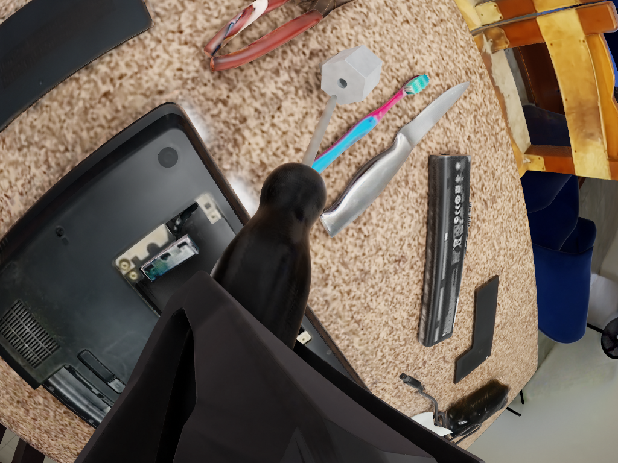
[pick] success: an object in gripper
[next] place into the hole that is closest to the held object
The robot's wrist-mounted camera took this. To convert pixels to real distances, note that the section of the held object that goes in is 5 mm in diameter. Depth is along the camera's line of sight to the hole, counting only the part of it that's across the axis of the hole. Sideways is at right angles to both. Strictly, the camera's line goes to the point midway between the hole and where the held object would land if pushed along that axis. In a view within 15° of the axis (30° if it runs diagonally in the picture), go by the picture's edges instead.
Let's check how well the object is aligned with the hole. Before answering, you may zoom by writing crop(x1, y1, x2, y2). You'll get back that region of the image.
crop(280, 50, 380, 150)
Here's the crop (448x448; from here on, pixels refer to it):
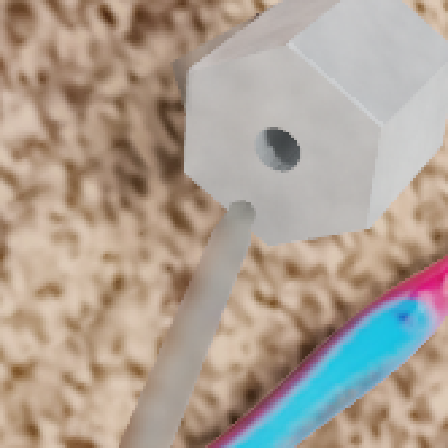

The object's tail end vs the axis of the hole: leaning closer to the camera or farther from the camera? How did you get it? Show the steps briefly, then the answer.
Leading end at (245, 203)
50 mm back along its center line: (160, 410)
If it were straight, that would be at (46, 404)
The difference has a component of 61.9 px closer to the camera
At about 6.16 px/mm, that's 61.9 / 6.16 = 10.0 mm
Its tail end leans asin(10.0 / 50) = 12° that way, so its leading end points farther from the camera
Answer: closer

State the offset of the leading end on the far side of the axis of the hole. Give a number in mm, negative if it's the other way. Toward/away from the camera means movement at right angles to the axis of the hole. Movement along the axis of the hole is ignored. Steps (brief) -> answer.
Leading end at (245, 203), hole at (277, 149)
Gap along the axis ≈ 4.5 mm
Pushed straight in, it lands at (260, 189)
Its miss has a component of 41.0 px farther from the camera
Scale that way ≈ 5.87 px/mm
Offset = 41.0 / 5.87 = 7.0 mm
Answer: 7.0

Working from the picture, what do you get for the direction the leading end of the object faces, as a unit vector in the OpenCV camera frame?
[0.24, -0.77, 0.59]

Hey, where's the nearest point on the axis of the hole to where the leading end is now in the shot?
(263, 163)
